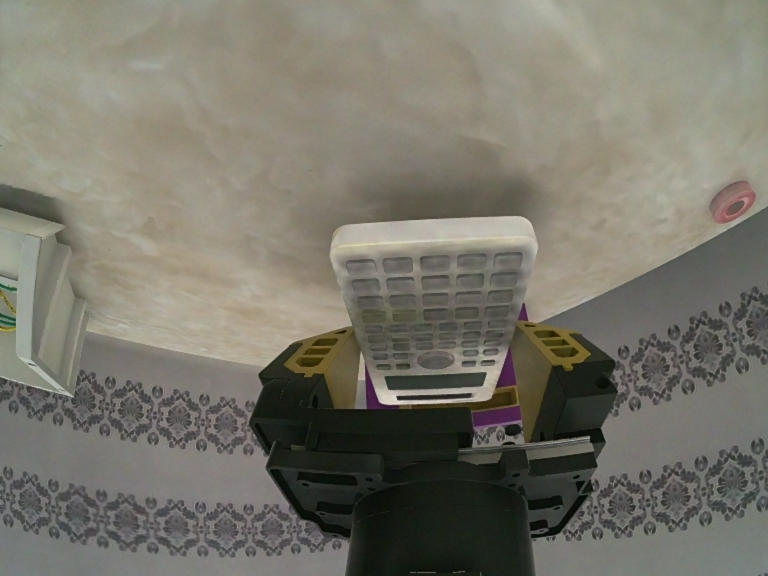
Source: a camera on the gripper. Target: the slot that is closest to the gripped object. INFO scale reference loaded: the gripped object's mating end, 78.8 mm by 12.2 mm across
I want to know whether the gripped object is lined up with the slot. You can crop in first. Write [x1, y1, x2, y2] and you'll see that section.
[280, 130, 590, 440]
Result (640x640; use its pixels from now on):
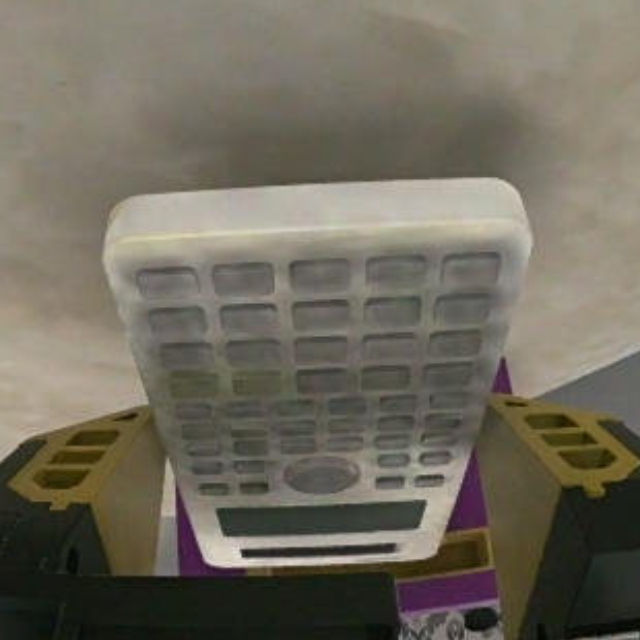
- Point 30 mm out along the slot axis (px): (386, 549)
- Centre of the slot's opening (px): (379, 563)
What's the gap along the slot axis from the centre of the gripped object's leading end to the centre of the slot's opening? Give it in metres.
Can't tell exactly from nearly end-on: roughly 0.0000 to 0.0200 m. A side view would settle it.
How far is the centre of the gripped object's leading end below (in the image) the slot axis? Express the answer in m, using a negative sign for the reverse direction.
-0.0041
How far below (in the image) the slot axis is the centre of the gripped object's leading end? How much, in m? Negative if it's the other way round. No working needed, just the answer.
-0.0041
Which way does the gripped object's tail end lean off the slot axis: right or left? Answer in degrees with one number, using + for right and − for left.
1
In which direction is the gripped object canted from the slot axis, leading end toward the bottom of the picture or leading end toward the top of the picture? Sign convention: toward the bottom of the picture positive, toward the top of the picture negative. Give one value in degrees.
11
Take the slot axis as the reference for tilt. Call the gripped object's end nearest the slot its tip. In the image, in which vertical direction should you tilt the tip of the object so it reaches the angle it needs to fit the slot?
Up
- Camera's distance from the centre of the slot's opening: 27.9 cm
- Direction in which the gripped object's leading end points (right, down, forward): [0.12, 0.60, 0.79]
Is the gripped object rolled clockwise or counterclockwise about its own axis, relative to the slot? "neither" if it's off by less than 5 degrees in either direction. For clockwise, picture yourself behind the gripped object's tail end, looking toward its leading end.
neither
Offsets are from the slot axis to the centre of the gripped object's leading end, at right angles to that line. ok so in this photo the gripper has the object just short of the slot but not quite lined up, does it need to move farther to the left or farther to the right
farther to the right
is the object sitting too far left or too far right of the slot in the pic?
too far left
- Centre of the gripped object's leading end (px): (320, 549)
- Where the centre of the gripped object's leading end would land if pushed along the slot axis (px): (320, 555)
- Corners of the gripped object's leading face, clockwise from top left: (215, 536), (424, 528), (427, 560), (213, 568)
